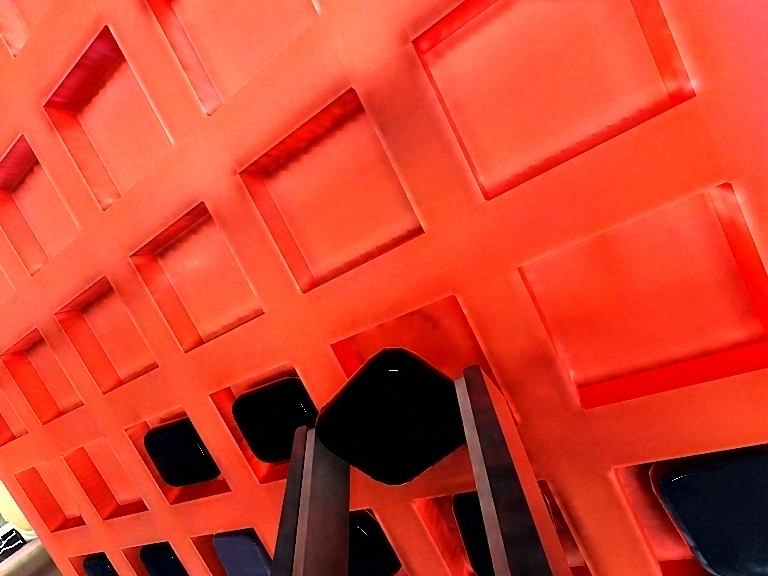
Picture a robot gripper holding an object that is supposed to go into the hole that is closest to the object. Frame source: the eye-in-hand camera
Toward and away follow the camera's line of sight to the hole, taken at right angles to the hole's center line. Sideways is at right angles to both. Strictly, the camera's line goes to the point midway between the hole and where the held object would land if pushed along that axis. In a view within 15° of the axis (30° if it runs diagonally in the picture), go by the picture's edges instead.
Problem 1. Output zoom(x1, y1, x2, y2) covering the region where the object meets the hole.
zoom(210, 230, 540, 560)
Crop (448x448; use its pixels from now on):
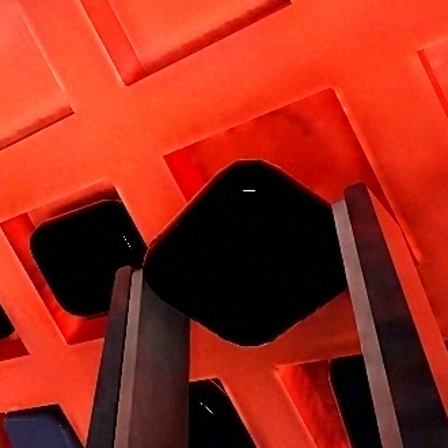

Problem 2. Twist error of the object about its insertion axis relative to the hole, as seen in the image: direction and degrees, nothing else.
counterclockwise 23°

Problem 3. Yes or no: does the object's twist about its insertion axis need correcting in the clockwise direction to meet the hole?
Yes

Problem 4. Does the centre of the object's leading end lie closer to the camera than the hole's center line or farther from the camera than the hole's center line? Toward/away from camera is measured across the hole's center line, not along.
Closer

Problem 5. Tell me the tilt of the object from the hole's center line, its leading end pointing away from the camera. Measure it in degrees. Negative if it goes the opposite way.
-7

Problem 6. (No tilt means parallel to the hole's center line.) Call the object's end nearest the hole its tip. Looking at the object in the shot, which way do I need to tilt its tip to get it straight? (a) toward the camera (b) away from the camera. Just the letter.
b

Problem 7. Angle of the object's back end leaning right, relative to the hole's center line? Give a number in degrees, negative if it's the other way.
12

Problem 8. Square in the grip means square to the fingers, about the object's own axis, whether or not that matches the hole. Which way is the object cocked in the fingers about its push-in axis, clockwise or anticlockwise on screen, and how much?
anticlockwise, 23°

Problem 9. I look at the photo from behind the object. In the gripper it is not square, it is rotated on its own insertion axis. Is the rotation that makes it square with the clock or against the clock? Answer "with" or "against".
with

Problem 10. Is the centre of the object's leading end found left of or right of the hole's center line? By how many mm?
Left, 2.6 mm
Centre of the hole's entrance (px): [282, 206]
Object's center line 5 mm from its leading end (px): [249, 260]
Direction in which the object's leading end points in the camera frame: [0.16, -0.44, 0.88]
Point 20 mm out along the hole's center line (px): [260, 252]
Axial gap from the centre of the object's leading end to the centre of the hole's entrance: 20.6 mm
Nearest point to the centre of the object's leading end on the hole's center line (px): [259, 254]
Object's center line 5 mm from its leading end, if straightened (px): [245, 255]
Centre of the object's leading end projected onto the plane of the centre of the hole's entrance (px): [276, 196]
